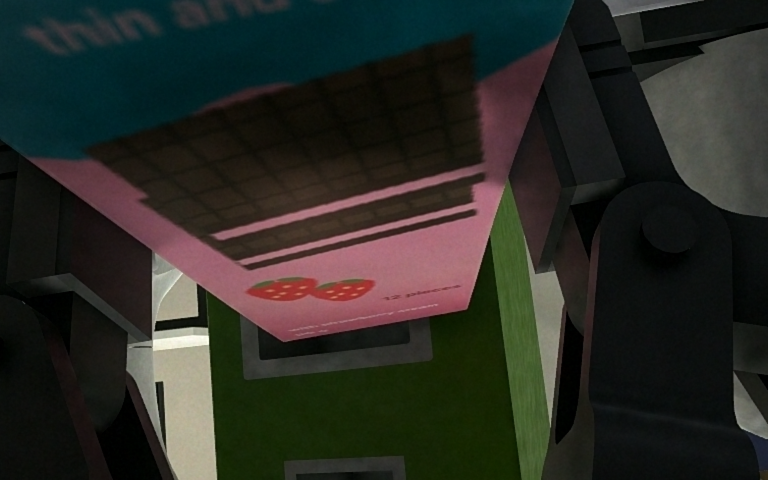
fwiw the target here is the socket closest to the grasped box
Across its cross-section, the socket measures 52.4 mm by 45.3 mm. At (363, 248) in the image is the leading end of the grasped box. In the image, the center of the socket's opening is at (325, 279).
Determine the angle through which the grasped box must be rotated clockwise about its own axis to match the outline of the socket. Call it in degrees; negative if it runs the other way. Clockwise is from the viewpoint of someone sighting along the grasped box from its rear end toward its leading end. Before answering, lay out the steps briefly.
Across its leading end, its midline runs from (273, 264) to (454, 233)
Matched to the socket, that would run from (272, 256) to (455, 240)
So it's rolled about 5° counterclockwise
So: 5
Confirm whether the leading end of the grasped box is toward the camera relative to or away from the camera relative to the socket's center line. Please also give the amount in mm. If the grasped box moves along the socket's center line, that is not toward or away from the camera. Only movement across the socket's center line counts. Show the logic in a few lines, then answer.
Leading end at (363, 248), socket at (325, 279)
Gap along the axis ≈ 15.5 mm
Pushed straight in, it lands at (385, 253)
Its miss has a component of 54.1 px toward the camera
Scale that way ≈ 2.94 px/mm
Offset = 54.1 / 2.94 = 18.4 mm
So: Toward, 18.4 mm
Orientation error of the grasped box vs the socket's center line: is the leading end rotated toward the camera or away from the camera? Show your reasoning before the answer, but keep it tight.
Leading end at (363, 248)
50 mm back along its center line: (344, 186)
If it were straight, that would be at (264, 224)
The difference has a component of 62.8 px toward the camera
At about 4.07 px/mm, that's 62.8 / 4.07 = 15.4 mm
Its rear end leans asin(15.4 / 50) = 18° that way, so its leading end points away from the camera
So: Away
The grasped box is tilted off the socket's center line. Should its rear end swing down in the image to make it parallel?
Yes
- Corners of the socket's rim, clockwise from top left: (249, 221), (395, 192), (412, 344), (259, 360)
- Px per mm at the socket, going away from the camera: 2.8
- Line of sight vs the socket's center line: 28°
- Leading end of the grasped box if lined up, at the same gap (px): (300, 275)
